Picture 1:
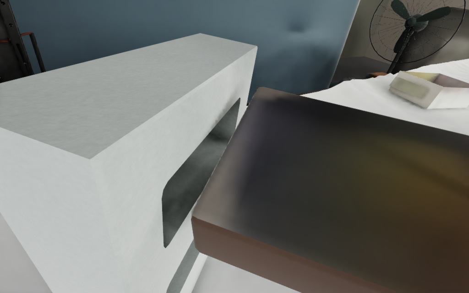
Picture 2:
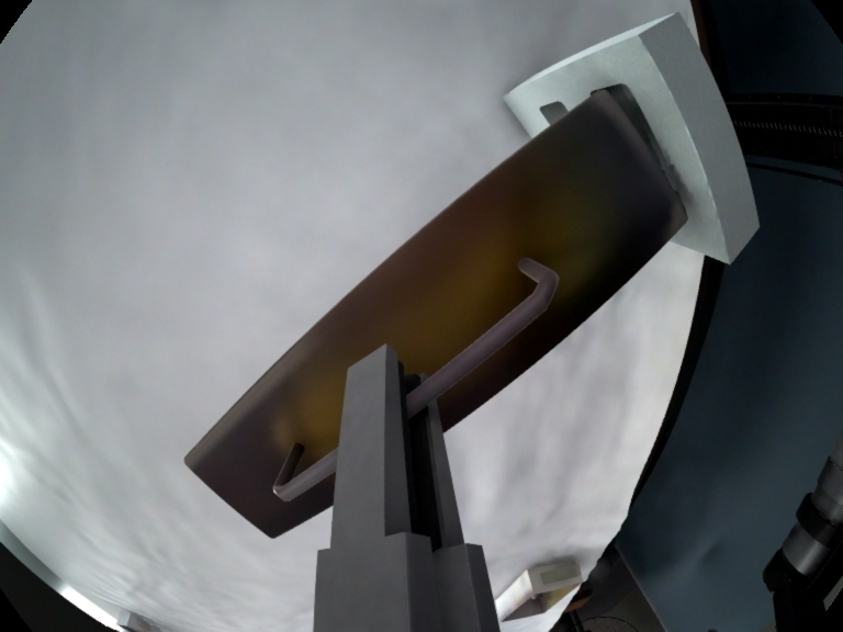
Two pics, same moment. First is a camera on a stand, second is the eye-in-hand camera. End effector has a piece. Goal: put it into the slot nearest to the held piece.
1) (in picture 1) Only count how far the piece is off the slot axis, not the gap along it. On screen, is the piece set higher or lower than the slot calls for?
higher
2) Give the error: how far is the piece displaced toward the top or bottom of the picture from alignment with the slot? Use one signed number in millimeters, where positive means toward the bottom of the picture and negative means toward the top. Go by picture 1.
-3 mm
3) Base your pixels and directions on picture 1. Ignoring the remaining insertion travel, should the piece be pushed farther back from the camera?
Yes.
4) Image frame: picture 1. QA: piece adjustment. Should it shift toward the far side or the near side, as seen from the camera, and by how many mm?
Far side, 7 mm
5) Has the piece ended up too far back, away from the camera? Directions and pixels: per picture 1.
No
